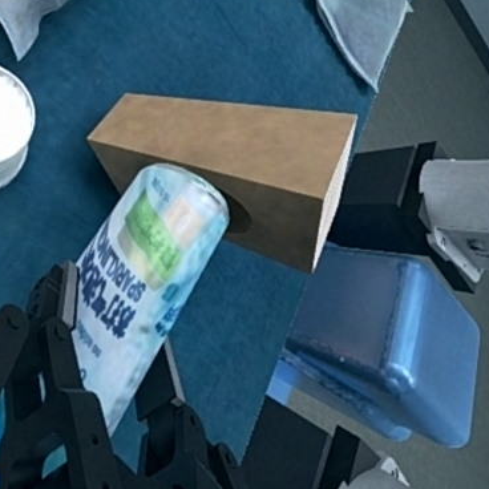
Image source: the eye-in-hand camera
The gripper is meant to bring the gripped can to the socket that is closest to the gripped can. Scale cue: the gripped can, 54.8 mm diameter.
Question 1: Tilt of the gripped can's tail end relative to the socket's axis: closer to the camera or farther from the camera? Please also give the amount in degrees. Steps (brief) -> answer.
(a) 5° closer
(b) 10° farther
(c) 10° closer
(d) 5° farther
If it were straight, the gripped can would be seen about 63° from end-on
It's seen about 68° from end-on
Its tail end leans 68 - 63 = 5° farther from the camera, so its leading end points closer to the camera
So: d
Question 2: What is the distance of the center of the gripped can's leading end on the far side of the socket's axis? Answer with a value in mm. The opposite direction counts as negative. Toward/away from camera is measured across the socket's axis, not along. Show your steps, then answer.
Leading end at (186,189), socket at (207,206)
Gap along the axis ≈ 11.7 mm
Pushed straight in, it lands at (195,174)
Its miss has a component of 22.6 px closer to the camera
Scale that way ≈ 0.76 px/mm
Offset = 22.6 / 0.76 = 29.7 mm
So: -29.7
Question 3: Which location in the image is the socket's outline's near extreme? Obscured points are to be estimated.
(220,189)
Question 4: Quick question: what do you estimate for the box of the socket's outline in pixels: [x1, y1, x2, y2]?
[169, 178, 252, 233]
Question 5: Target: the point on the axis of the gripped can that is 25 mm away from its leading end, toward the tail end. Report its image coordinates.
(164,225)
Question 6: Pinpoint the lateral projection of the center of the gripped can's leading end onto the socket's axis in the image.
(199,220)
